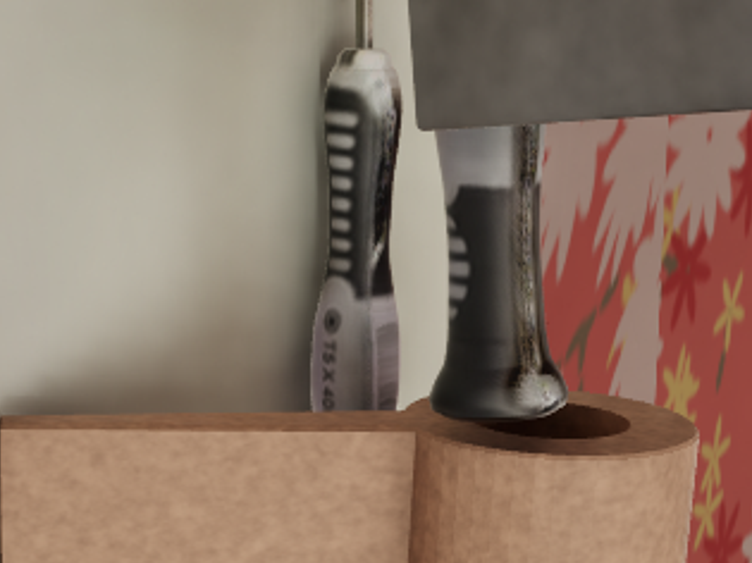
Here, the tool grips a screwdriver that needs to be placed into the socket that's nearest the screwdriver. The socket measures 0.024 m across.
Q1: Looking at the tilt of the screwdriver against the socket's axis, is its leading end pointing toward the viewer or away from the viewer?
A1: Toward

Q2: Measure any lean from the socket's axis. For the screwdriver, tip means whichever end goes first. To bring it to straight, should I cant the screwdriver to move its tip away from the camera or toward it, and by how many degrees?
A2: Tip away from the camera, 2°

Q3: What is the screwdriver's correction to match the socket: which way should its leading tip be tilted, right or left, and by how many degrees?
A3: Left, 6 degrees

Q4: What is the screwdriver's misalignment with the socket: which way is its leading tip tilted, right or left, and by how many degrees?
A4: Right, 6 degrees

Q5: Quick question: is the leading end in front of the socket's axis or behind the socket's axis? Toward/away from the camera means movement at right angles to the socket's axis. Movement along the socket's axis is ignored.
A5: In front
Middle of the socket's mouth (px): (548, 419)
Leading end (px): (499, 413)
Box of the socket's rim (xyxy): [467, 401, 630, 439]
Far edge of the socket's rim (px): (549, 401)
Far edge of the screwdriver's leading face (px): (501, 400)
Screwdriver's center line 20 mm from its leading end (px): (494, 272)
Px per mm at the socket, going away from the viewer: 1.5
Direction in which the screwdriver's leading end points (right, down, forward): [0.08, 0.96, 0.28]
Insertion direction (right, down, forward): [-0.02, 0.94, 0.33]
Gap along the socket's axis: 3.6 mm
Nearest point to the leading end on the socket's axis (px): (550, 395)
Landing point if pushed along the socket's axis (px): (497, 437)
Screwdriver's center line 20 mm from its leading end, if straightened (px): (509, 273)
